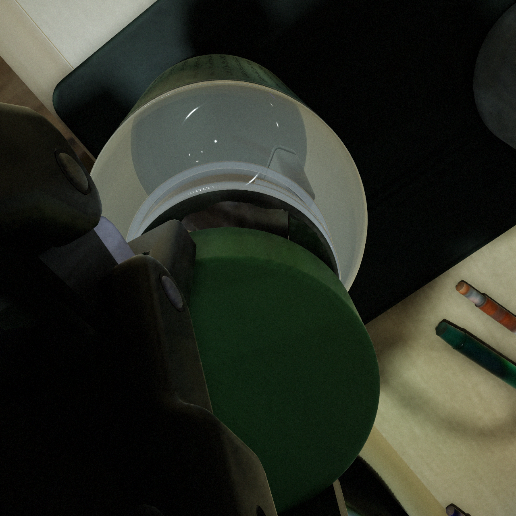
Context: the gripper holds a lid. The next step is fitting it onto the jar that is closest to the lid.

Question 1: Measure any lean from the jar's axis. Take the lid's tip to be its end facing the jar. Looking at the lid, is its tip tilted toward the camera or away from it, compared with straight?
away
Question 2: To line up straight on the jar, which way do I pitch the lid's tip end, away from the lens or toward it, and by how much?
Toward the lens, 4°
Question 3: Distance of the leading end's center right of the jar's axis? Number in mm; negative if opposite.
-2.4
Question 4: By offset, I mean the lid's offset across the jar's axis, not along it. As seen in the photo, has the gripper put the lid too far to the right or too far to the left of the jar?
It has put it too far to the left.
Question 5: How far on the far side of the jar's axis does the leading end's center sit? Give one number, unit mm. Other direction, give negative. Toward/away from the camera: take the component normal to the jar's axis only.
12.8
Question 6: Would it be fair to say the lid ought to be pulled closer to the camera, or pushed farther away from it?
pulled
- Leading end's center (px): (228, 357)
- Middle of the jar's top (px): (234, 296)
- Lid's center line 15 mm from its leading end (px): (230, 393)
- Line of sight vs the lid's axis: 28 degrees
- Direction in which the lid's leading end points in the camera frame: [-0.08, -0.32, 0.94]
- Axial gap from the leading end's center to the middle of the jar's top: 4.2 mm
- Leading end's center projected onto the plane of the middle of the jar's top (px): (227, 347)
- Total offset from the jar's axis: 13.0 mm
